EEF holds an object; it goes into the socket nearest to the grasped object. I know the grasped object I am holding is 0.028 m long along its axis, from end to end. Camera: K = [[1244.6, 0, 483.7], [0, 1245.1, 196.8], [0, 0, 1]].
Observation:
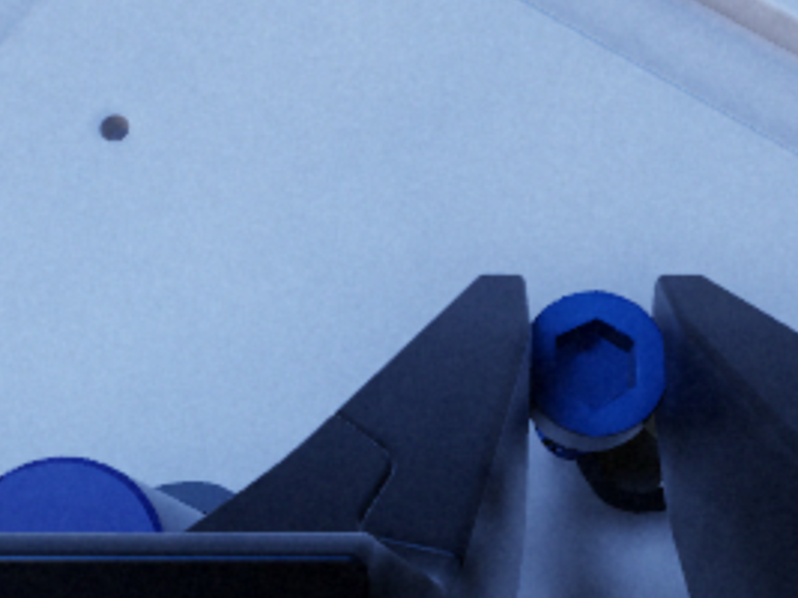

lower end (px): (571, 421)
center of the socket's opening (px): (637, 449)
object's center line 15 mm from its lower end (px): (583, 392)
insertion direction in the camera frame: [-0.01, 0.34, 0.94]

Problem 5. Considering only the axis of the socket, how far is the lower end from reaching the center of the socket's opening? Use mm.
Can't tell exactly when looking along the axis: roughly 0 to 9 mm. A side view would help.
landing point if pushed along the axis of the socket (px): (570, 422)

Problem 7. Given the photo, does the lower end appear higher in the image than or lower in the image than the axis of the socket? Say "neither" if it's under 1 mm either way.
higher

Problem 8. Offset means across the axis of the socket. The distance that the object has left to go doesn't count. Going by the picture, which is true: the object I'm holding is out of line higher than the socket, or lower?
higher
